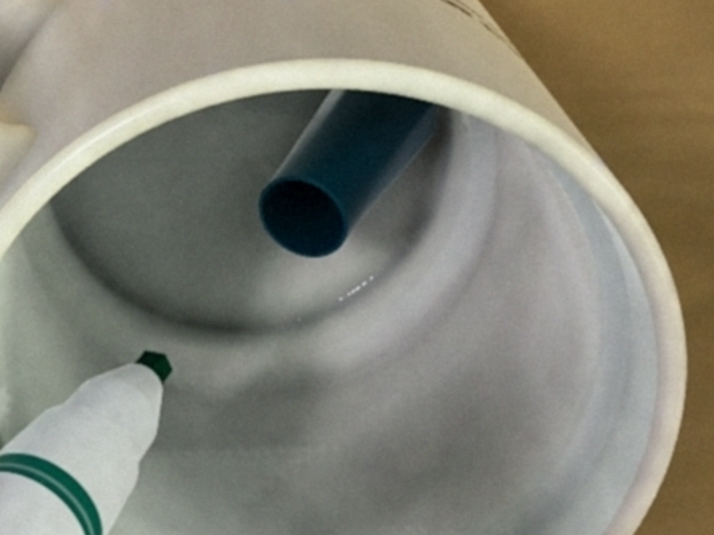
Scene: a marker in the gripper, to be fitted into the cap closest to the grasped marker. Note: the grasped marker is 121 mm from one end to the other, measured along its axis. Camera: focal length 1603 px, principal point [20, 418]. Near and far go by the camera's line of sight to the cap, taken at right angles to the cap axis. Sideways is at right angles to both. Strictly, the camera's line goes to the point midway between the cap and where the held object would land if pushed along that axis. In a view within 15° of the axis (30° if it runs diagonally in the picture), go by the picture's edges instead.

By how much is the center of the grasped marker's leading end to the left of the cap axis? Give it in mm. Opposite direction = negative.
4.4
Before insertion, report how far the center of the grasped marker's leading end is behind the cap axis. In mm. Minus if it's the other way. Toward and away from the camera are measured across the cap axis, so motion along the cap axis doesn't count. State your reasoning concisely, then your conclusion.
Leading end at [157, 356], cap at [302, 217]
Gap along the axis ≈ 34.6 mm
Pushed straight in, it lands at [262, 222]
Its miss has a component of 27.9 px away from the viewer
Scale that way ≈ 5.02 px/mm
Offset = 27.9 / 5.02 = 5.6 mm
So: 5.6
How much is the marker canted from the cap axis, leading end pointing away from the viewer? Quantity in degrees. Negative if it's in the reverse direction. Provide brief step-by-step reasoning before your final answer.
If it were straight, the marker would be seen about 48° from end-on
It's seen about 41° from end-on
Its tail end leans 48 - 41 = 7° toward the viewer, so its leading end points away from the viewer
So: 7
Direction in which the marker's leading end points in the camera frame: [0.47, -0.54, 0.70]
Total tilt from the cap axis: 8 deg
